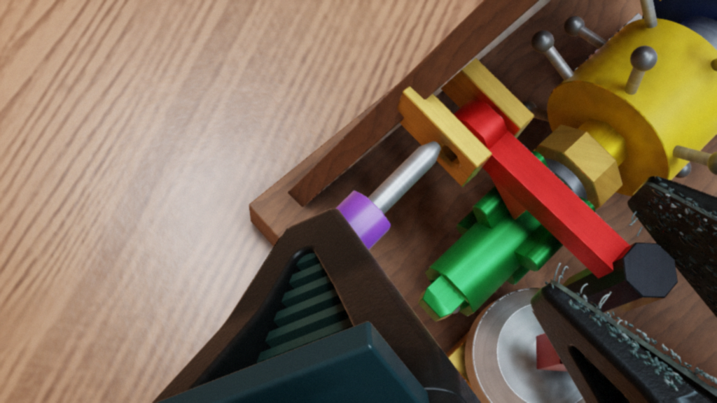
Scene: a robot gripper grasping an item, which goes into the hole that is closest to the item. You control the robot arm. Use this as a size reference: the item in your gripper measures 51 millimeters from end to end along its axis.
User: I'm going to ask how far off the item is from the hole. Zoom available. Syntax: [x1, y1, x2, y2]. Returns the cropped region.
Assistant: [350, 70, 510, 230]
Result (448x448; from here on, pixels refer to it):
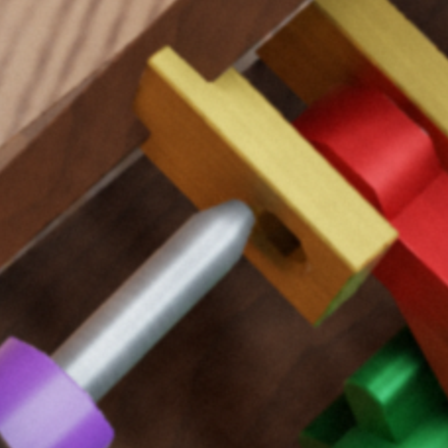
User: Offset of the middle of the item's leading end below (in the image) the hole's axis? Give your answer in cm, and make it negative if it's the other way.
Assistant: -0.4
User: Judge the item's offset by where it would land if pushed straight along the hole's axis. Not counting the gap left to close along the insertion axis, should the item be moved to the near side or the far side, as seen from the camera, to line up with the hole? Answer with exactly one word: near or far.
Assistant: far
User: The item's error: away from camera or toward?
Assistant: Toward the camera.
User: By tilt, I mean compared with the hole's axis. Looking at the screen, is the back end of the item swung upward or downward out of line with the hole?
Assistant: downward
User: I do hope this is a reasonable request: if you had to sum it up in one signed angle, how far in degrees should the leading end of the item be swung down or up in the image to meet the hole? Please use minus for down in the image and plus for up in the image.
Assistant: -3.5°
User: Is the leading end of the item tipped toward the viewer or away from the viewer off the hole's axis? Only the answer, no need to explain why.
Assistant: toward
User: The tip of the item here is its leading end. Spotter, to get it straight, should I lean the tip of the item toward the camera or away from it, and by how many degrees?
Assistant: Away from the camera, 3.6°
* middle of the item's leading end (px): (244,208)
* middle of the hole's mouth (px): (276,242)
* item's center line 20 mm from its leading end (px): (99,353)
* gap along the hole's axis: 0.1 cm
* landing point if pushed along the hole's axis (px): (255,200)
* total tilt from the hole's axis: 5.0 deg
